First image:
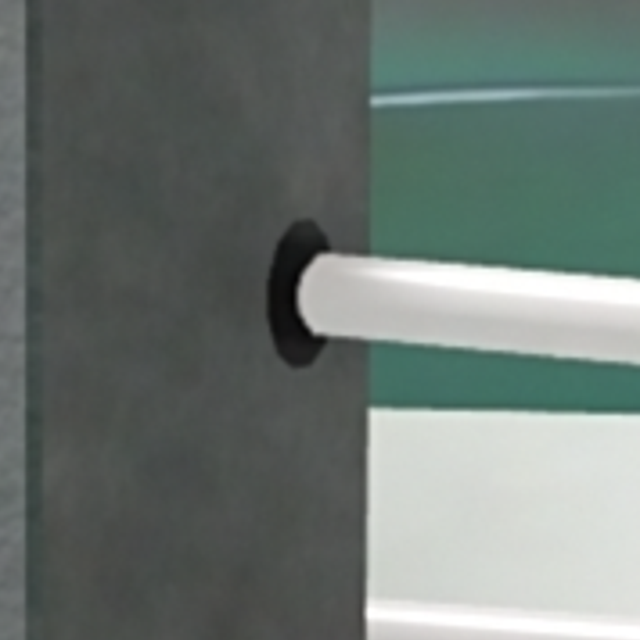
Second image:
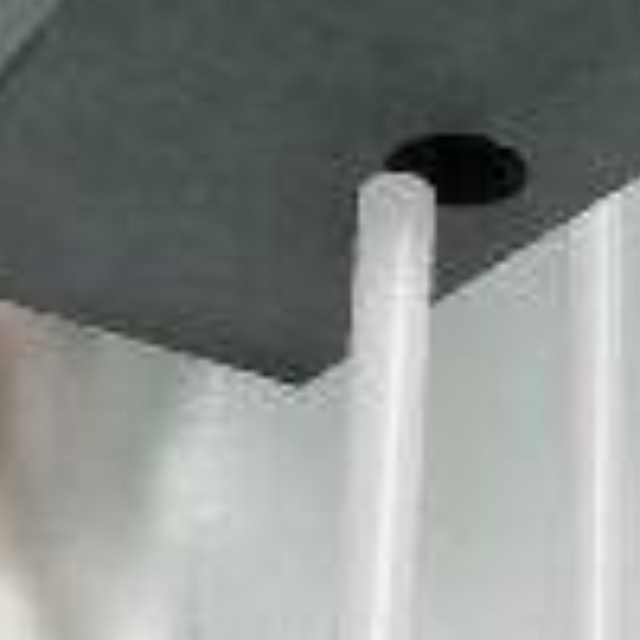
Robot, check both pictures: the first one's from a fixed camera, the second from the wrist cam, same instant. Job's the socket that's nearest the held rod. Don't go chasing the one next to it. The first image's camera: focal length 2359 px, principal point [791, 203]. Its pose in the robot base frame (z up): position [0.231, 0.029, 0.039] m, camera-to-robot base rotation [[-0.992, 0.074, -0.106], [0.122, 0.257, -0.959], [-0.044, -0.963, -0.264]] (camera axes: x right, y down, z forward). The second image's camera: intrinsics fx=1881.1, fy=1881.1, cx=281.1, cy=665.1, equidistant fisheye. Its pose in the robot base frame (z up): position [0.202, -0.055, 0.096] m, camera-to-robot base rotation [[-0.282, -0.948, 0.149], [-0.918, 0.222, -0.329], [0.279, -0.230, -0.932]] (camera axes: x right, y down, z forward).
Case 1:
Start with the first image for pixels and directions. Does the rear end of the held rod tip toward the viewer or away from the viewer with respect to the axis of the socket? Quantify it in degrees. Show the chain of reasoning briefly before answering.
Leading end at [311, 292]
10 mm back along its center line: [472, 307]
If it were straight, that would be at [470, 299]
The difference has a component of 2.6 px away from the viewer
At about 6.72 px/mm, that's 2.6 / 6.72 = 0.4 mm
Its rear end leans asin(0.4 / 10) = 2° that way, so its leading end points toward the viewer
Answer: away, 2°

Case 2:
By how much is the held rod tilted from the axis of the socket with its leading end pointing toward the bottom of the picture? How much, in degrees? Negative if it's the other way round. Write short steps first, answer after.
Leading end at [311, 292]
10 mm back along its center line: [472, 307]
If it were straight, that would be at [470, 299]
The difference has a component of 8.0 px toward the bottom of the picture
At about 17.34 px/mm, that's 8.0 / 17.34 = 0.5 mm
Its rear end leans asin(0.5 / 10) = 3° that way, so its leading end points toward the top of the picture
Answer: -3

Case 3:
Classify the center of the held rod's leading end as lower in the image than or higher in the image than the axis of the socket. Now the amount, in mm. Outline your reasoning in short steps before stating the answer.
Leading end at [311, 292], socket at [302, 294]
Gap along the axis ≈ 2.9 mm
Pushed straight in, it lands at [266, 291]
Its miss has a component of 1.4 px toward the top of the picture
Scale that way ≈ 16.68 px/mm
Offset = 1.4 / 16.68 = 0.1 mm
Answer: higher, 0.1 mm

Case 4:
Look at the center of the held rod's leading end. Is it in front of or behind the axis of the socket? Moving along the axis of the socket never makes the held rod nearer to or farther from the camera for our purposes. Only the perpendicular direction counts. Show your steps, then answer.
The first image: leading end at [311, 292], socket at [302, 294]
The second image: leading end at [397, 183], socket at [456, 171]
Let g be the gap along the axis, d the offset away from the first image's camera, and s the offset downward in the first image
s ≈ -0.1 mm
In the first image it looks 0.5 mm out along the axis: 0.9 g + 0.45 d = 0.5
In the second image it looks -3.6 mm across the axis (right is positive): 0.78 d - 0.62 s = -3.6
Solving: g = 2.9 mm, d = -4.7 mm
Answer: in front
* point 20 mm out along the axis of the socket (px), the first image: [615, 306]
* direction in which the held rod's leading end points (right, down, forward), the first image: [-0.97, -0.08, 0.22]
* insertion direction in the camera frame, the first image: [-0.97, -0.03, 0.26]
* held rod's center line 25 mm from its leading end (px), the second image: [374, 574]
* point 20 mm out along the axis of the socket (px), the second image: [442, 460]
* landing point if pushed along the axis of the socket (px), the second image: [400, 144]

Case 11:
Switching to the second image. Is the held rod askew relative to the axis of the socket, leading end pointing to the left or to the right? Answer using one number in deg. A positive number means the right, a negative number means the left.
0

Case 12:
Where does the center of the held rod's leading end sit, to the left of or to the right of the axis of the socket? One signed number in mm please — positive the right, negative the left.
-3.7

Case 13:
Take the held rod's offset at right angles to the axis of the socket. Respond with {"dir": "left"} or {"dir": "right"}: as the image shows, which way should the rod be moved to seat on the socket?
{"dir": "right"}
